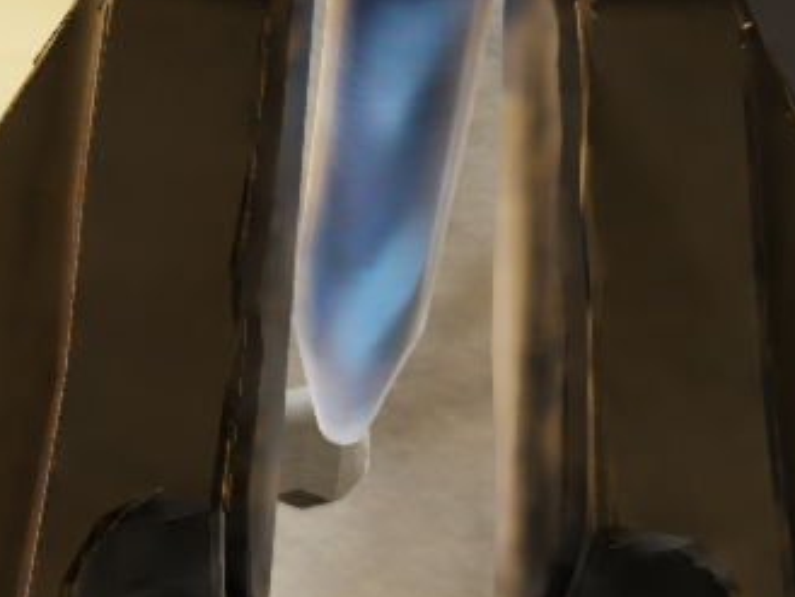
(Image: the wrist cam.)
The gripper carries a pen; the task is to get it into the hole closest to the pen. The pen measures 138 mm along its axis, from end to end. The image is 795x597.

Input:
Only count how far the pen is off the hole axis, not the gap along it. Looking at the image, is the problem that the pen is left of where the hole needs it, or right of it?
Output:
It's right of it.
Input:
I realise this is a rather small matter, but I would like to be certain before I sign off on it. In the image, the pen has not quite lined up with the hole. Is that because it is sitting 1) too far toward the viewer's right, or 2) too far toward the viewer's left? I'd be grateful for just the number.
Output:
1
